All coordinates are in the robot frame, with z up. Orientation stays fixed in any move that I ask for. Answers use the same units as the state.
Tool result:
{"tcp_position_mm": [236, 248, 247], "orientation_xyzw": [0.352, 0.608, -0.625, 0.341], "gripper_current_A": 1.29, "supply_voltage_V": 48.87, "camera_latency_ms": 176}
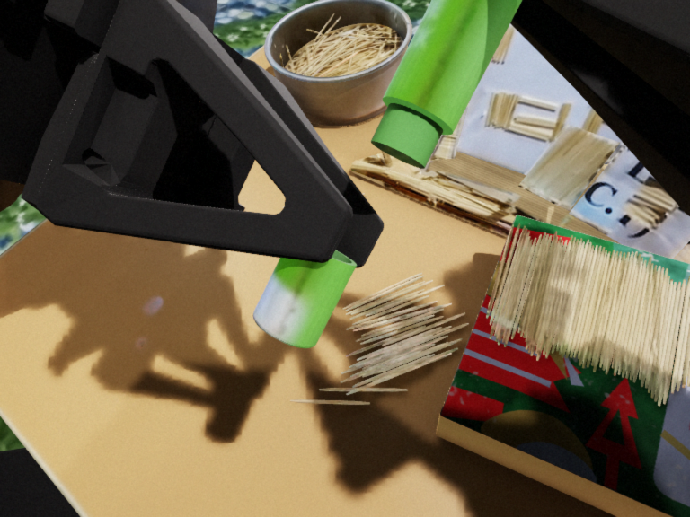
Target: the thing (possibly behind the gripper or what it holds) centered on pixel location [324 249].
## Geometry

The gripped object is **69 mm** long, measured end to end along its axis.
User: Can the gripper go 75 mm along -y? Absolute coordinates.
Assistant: [236, 173, 247]
